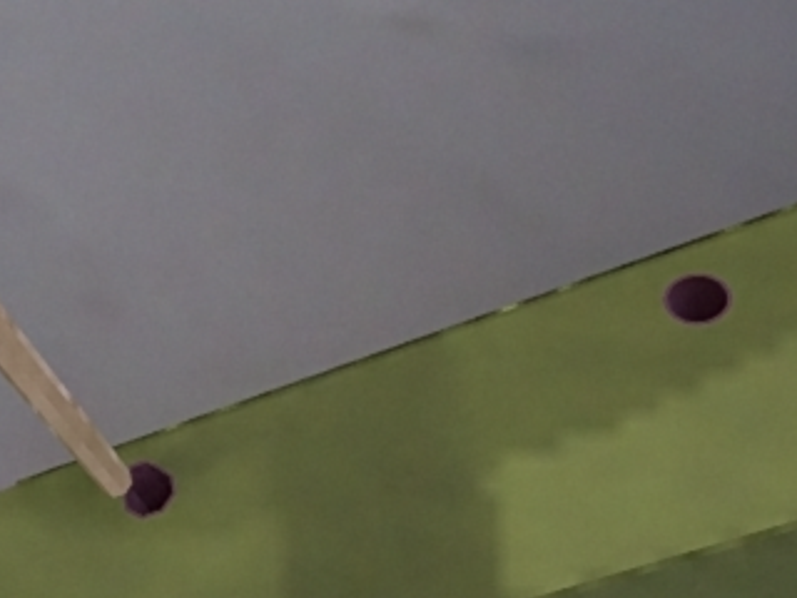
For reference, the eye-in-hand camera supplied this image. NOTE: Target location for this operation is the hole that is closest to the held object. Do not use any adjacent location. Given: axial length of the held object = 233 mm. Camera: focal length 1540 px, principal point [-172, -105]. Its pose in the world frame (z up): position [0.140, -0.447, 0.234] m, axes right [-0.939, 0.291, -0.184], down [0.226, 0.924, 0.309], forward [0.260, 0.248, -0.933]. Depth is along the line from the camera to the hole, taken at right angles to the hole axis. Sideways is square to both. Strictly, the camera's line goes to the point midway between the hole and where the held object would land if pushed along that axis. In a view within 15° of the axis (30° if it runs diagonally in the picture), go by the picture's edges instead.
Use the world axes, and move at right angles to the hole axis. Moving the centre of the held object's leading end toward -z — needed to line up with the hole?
yes

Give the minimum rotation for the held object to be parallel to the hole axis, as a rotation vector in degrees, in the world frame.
[8, 3, 4]

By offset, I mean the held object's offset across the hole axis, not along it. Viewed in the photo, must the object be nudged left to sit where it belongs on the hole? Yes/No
No

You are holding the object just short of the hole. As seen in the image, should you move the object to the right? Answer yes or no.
Yes

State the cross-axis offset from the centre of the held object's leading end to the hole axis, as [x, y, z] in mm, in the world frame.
[-1.9, -1.0, -1.7]

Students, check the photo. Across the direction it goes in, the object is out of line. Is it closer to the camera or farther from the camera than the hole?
Closer

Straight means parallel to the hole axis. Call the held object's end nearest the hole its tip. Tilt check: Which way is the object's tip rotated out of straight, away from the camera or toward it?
The tip is rotated 8.9° away from the camera.
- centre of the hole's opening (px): [148, 487]
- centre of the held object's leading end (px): [116, 478]
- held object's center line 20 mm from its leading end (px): [60, 410]
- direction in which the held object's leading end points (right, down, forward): [0.47, 0.67, 0.58]
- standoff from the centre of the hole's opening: 6.4 mm
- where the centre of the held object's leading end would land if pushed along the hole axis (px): [136, 503]
